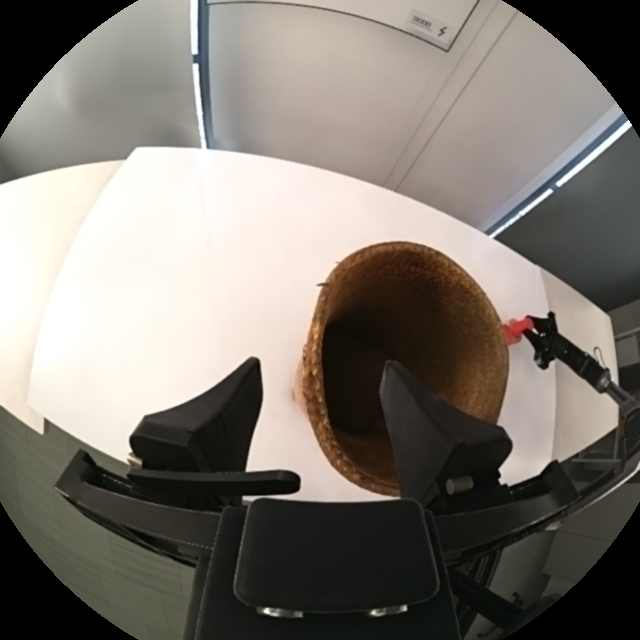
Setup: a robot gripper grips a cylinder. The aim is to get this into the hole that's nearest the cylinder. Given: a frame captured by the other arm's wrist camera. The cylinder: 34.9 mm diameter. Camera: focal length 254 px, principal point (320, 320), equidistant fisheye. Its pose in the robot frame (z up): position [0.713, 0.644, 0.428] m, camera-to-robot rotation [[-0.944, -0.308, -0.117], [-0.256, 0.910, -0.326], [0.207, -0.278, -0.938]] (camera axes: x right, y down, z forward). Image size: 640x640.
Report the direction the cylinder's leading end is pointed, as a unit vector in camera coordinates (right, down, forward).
[-0.19, 0.27, 0.94]
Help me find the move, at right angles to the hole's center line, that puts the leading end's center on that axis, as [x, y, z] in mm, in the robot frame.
[-3.2, 1.7, 0.0]
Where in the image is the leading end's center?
(515, 329)
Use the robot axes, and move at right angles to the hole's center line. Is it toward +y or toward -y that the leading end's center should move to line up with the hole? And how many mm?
Can't tell exactly from this view: probably between 7.0 mm -y and 5.0 mm +y. A closer look or another angle would help.
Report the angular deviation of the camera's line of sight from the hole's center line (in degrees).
57
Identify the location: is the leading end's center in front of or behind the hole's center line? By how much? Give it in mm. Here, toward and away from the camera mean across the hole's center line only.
Unclear from this view: probably between 10.0 mm in front and 12.0 mm behind. I'd look again from closer, or from another side.
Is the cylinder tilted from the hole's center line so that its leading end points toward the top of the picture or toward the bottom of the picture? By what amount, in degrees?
1° up
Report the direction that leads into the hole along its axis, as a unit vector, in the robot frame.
[0.00, 0.00, -1.00]
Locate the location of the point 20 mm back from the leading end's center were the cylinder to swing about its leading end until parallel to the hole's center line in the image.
(521, 327)
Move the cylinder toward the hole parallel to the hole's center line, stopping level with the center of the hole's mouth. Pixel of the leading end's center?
(515, 329)
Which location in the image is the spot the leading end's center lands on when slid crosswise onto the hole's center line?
(516, 330)
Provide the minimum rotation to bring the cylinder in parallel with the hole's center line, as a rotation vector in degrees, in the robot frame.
[1, -1, 0]
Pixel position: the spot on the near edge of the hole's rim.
(511, 331)
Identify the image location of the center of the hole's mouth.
(515, 330)
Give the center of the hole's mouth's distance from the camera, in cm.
71.3 cm
